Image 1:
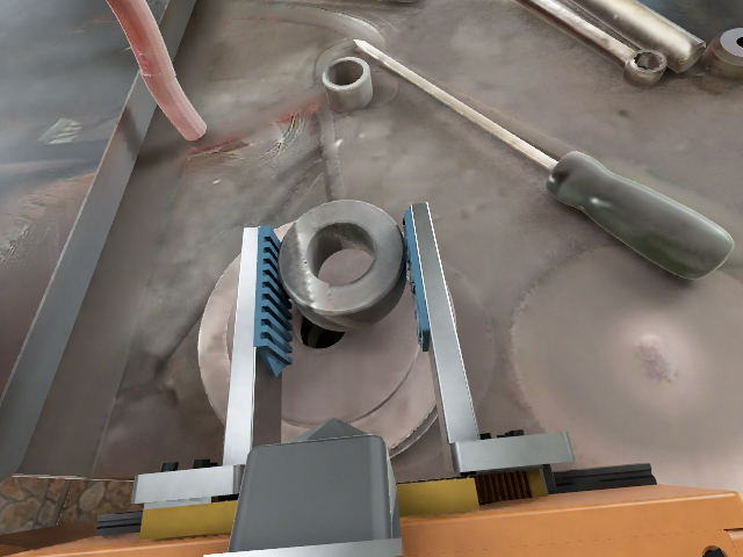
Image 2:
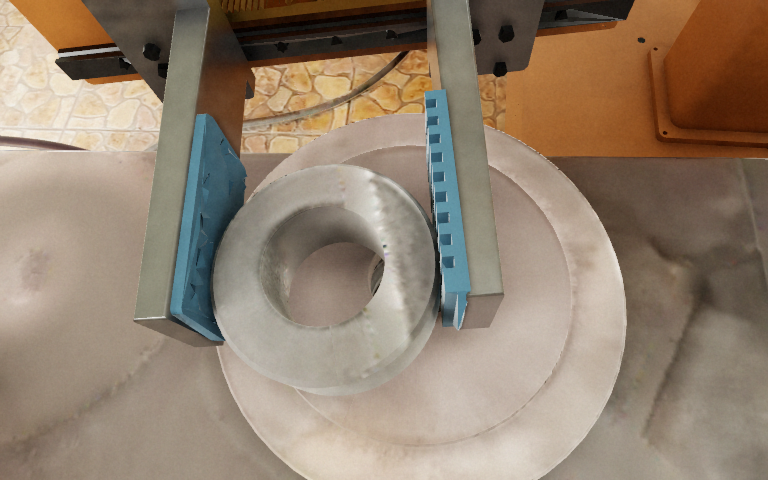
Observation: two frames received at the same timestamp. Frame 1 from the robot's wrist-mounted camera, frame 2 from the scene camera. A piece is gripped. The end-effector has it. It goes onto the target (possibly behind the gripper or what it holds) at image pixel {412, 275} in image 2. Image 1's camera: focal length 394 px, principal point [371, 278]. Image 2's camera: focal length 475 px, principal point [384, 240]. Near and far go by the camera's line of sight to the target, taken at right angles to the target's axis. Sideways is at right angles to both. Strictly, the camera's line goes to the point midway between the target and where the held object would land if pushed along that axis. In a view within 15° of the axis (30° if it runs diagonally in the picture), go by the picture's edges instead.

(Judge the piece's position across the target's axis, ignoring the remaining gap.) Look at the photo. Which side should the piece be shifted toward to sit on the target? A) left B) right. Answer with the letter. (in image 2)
B

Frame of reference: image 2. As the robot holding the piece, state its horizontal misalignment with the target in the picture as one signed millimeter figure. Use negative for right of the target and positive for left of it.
+17.2 mm

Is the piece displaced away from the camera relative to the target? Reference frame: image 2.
No

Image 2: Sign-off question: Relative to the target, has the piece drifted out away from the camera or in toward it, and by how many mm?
In toward the camera, 5.3 mm

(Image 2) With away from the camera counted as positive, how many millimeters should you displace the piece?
5.3 mm
